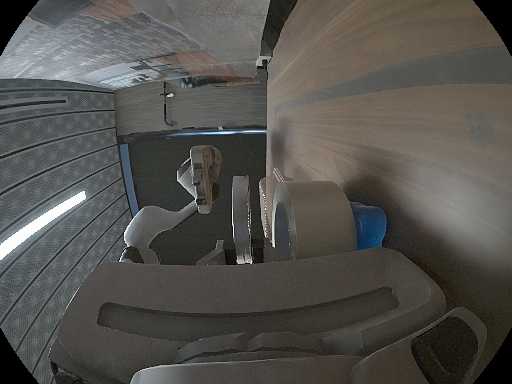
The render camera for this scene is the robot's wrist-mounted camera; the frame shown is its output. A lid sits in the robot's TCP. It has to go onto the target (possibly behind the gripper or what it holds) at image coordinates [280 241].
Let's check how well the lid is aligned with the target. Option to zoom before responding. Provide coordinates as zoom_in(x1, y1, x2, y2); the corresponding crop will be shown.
zoom_in(140, 80, 400, 340)
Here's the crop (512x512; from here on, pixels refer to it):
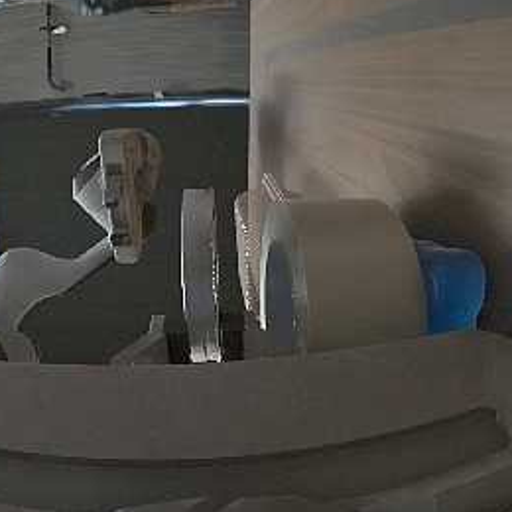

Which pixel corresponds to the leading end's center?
(216, 274)

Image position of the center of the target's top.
(276, 317)

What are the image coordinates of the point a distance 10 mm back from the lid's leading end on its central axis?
(195, 275)

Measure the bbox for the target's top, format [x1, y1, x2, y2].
[259, 198, 306, 435]

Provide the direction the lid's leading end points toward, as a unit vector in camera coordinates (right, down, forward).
[1.00, -0.04, 0.07]

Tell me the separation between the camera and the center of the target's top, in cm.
19.6 cm

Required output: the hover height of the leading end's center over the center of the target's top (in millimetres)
28.9 mm

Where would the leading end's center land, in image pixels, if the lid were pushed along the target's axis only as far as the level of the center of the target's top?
(274, 272)

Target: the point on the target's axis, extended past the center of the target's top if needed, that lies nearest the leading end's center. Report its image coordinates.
(217, 320)

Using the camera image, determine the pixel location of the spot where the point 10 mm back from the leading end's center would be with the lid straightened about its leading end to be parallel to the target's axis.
(195, 275)

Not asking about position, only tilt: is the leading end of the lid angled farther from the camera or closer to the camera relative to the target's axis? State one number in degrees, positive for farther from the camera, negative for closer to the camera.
0

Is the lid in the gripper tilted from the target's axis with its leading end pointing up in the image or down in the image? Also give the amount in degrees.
up, 1°

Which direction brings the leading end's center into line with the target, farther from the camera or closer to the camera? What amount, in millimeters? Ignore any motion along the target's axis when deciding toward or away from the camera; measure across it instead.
Hard to tell from this view: somewhere between 11.0 mm closer and 10.0 mm farther. I'd look again from closer, or from another side.
